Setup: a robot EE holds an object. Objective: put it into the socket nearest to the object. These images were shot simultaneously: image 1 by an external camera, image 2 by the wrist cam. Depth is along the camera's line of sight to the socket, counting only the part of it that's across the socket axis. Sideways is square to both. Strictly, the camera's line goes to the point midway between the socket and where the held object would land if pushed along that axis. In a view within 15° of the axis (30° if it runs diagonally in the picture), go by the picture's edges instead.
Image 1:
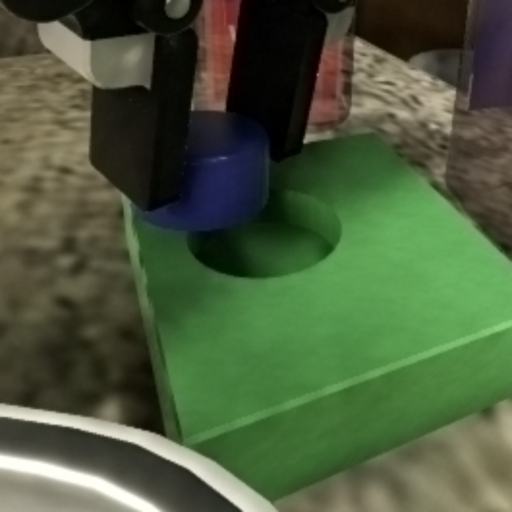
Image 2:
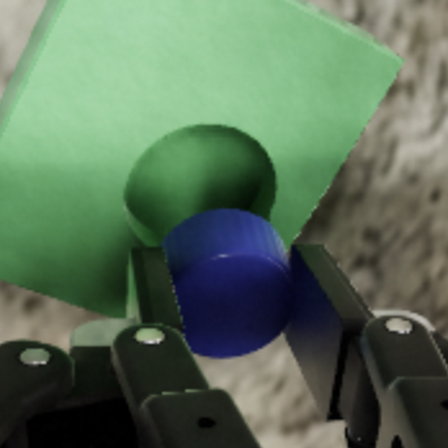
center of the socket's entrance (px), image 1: [266, 228]
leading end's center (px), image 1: [201, 196]
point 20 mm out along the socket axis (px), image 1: [266, 151]
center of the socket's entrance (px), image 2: [201, 195]
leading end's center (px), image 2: [220, 266]
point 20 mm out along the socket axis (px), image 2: [221, 241]
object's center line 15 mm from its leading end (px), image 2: [229, 304]
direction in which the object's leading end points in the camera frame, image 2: [0.01, -0.43, 0.90]
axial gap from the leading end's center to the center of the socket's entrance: 3.4 mm
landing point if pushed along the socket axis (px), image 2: [216, 258]
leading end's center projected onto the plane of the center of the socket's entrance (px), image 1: [201, 208]
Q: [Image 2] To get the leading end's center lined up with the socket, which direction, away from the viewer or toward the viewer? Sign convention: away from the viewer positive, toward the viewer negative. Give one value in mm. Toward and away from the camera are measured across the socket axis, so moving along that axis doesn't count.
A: -17.6
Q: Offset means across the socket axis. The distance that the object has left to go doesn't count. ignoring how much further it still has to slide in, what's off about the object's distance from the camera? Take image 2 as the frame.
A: it's too far
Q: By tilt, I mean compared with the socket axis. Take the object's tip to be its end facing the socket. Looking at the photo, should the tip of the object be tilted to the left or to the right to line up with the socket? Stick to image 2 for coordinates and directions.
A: To the left.
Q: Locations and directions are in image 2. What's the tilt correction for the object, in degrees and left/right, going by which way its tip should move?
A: 4° left
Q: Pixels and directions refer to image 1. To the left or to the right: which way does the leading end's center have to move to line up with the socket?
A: right
